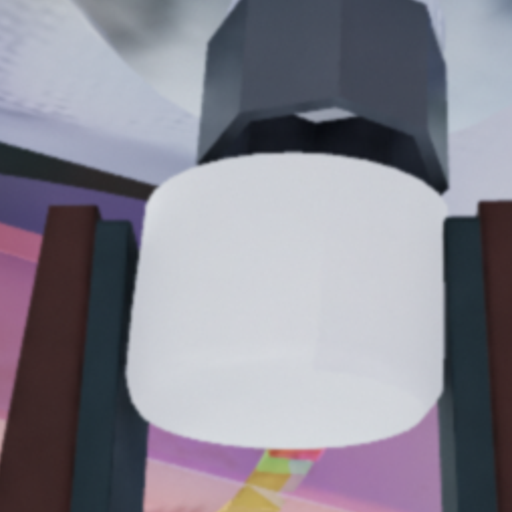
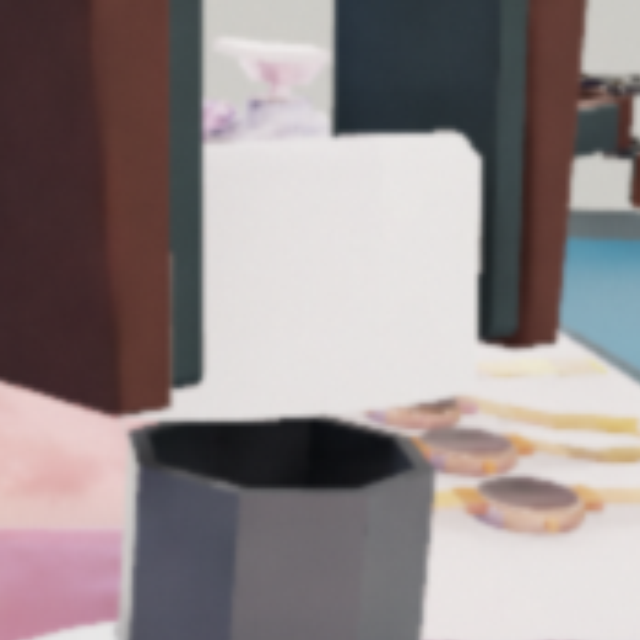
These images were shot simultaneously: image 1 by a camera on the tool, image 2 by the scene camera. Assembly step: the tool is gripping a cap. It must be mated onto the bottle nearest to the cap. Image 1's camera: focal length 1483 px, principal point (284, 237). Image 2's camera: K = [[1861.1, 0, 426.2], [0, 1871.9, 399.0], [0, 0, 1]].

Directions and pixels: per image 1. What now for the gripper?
Swing the cap's tail end 11° to the near side, pivoting on its leading end. Shift the cap 2.4 mm right and 2.1 mm to the near side. Then push it straight on.
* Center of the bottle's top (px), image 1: (324, 176)
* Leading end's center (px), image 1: (296, 219)
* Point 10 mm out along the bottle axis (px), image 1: (321, 267)
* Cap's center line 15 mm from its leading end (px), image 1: (293, 374)
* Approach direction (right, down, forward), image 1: [0.04, -0.83, 0.56]
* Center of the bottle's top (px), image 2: (279, 450)
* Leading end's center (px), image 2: (292, 395)
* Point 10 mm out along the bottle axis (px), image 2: (288, 319)
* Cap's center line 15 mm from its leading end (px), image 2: (279, 195)
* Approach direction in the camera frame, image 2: [-0.09, 0.97, 0.24]
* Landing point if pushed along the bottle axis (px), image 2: (289, 440)
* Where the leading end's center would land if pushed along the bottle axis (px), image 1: (298, 188)
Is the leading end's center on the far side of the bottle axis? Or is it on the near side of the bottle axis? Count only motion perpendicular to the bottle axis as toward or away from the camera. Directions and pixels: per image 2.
Far side
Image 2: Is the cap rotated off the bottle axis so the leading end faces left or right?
Right
